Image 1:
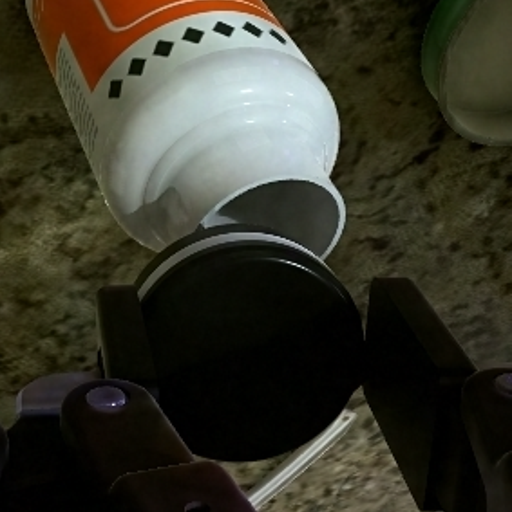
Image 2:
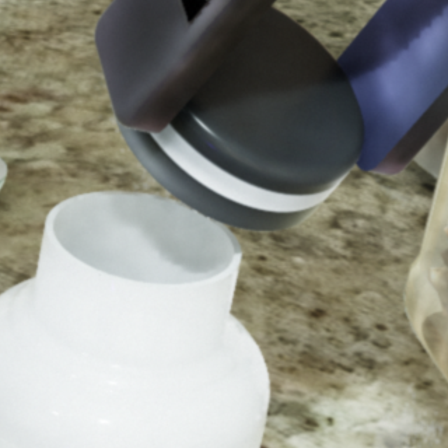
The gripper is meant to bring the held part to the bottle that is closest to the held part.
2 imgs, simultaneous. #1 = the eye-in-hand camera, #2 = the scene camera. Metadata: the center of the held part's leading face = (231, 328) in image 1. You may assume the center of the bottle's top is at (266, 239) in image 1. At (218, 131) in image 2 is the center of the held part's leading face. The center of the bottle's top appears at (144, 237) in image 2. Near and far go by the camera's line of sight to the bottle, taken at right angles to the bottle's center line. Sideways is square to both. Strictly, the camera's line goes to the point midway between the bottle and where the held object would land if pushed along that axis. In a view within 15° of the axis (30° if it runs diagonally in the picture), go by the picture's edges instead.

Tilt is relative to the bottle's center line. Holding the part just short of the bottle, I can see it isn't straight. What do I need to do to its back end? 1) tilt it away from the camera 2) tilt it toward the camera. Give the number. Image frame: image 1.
1
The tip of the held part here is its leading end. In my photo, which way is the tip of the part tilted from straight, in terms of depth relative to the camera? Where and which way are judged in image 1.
Away from the camera
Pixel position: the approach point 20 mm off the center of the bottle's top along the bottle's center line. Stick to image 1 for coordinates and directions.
(309, 315)
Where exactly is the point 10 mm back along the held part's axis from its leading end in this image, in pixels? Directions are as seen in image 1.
(242, 351)
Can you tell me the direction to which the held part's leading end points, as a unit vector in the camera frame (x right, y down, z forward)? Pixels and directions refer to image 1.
[-0.03, -0.32, 0.95]
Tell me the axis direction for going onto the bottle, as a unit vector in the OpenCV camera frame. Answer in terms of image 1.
[-0.23, -0.67, 0.70]
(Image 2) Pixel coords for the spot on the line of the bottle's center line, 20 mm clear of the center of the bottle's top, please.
(166, 123)
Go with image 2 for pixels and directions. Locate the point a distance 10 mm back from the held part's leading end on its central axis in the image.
(249, 92)
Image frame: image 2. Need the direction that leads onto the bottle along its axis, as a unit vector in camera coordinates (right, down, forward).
[-0.19, 0.93, 0.31]
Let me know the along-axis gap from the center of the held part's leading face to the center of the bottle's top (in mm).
15.8
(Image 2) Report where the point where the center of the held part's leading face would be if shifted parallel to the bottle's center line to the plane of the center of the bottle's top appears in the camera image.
(200, 218)
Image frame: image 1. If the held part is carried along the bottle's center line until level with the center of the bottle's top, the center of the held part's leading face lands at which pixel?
(201, 268)
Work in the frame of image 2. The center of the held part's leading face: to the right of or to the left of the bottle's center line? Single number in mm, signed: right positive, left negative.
8.4
